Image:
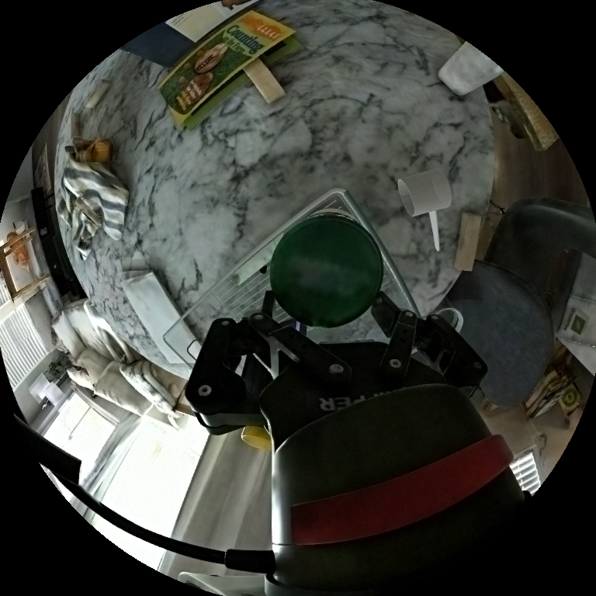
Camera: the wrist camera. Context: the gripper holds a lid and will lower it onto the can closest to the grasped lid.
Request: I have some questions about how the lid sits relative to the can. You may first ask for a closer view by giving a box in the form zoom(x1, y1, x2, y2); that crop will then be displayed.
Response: zoom(240, 170, 410, 340)
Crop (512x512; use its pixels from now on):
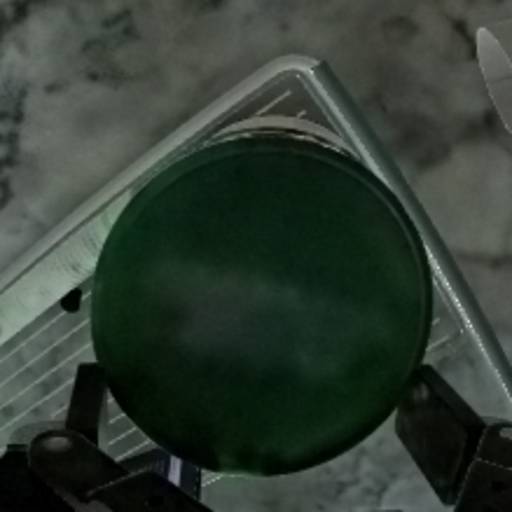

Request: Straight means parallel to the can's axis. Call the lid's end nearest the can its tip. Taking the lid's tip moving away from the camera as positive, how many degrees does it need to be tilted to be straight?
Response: -8°

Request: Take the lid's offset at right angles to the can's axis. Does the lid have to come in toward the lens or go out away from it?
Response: out

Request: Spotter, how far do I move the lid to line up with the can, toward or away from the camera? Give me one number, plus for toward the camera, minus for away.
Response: -2 mm

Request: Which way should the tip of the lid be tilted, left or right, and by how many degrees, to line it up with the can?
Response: Right, 12 degrees
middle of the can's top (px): [270, 263]
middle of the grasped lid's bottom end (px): [265, 313]
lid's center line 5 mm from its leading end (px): [269, 318]
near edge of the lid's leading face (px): [279, 136]
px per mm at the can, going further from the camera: 3.0
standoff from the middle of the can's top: 45 mm
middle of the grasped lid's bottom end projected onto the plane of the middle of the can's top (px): [272, 258]
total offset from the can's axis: 2 mm
